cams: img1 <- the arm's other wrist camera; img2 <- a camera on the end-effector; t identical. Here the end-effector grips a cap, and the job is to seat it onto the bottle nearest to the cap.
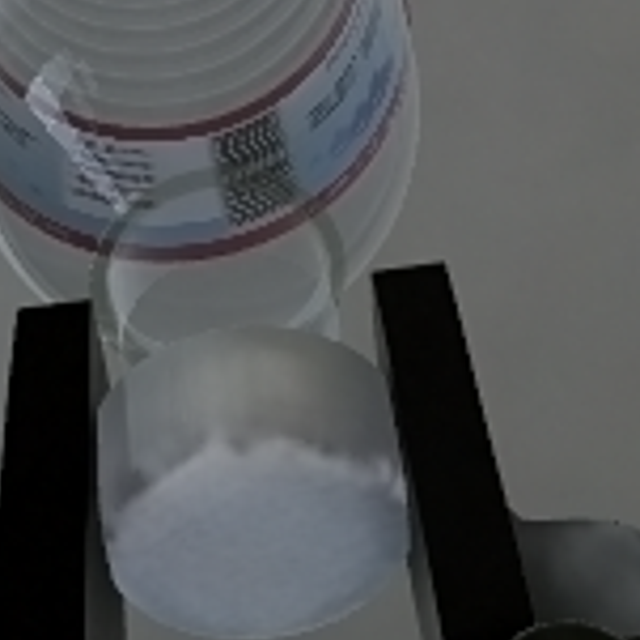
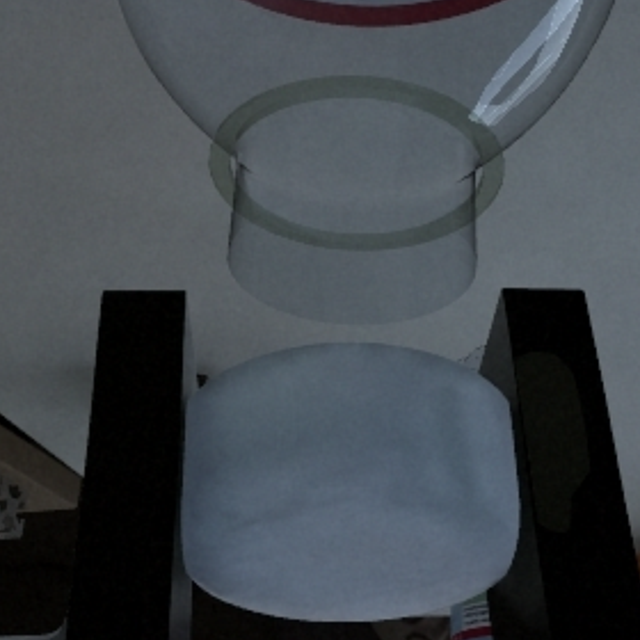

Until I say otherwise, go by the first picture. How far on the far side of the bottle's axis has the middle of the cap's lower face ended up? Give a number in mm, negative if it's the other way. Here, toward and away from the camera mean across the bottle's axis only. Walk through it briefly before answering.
The first picture: leading end at (246, 434), bottle at (230, 344)
The second picture: leading end at (344, 432), bottle at (351, 267)
Let g be the gap along the axis, d the offset away from the first picture's camera, and s the offset to the right in the first picture
s ≈ -0.1 mm
In the first picture it looks 7.9 mm out along the axis: 0.64 g + 0.77 d = 7.9
In the second picture it looks 13.9 mm out along the axis: 0.86 g - 0.5 d = 13.9
Solving: g = 14.9 mm, d = -2.1 mm
Answer: -2.1

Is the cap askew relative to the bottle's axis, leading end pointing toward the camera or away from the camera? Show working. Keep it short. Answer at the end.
If it were straight, the cap would be seen about 43° from end-on
It's seen about 50° from end-on
Its rear end leans 50 - 43 = 7° away from the camera, so its leading end points toward the camera
Answer: toward

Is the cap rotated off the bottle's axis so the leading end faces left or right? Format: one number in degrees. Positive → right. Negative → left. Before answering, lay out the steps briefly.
Leading end at (246, 434)
10 mm back along its center line: (256, 530)
If it were straight, that would be at (262, 518)
The difference has a component of 7.7 px left
At about 11.72 px/mm, that's 7.7 / 11.72 = 0.7 mm
Its rear end leans asin(0.7 / 10) = 4° that way, so its leading end points right
Answer: 4

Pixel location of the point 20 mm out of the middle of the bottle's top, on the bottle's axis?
(258, 493)

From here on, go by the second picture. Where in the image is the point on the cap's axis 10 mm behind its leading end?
(348, 545)

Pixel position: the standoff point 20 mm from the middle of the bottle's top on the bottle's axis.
(341, 482)

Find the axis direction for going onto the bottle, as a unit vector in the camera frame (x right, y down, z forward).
[0.06, -0.84, 0.54]

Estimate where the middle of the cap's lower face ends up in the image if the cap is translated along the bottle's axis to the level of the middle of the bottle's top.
(351, 279)

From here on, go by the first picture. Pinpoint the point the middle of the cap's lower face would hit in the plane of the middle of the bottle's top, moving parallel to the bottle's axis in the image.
(227, 328)

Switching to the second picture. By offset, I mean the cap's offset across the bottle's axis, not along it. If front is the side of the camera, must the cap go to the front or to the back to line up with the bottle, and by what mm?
To the front, 2.0 mm.
